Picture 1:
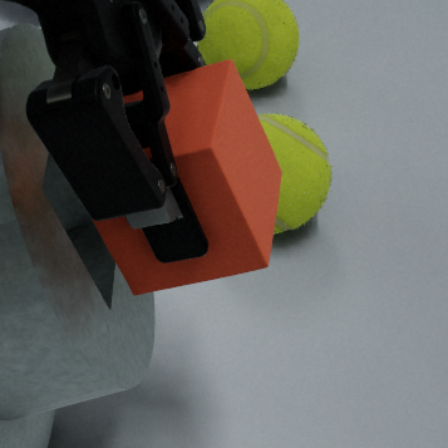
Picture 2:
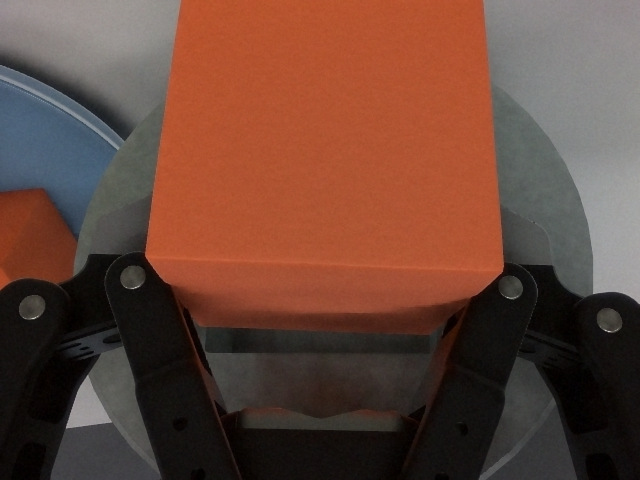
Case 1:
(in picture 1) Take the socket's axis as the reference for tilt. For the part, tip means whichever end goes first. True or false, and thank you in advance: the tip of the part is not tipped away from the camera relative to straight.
False

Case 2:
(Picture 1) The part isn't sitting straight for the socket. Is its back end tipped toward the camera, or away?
Toward

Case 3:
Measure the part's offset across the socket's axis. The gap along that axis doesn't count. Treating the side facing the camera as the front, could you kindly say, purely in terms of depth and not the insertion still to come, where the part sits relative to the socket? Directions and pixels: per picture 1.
In front of it

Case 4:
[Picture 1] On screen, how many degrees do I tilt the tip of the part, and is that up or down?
3.7°, down

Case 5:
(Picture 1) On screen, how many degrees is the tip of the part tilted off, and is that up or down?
3.7°, up

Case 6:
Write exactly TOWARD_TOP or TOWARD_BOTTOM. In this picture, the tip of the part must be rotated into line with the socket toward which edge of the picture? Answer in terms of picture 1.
TOWARD_BOTTOM

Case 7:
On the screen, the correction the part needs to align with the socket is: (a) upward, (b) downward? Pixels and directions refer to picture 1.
(a) upward
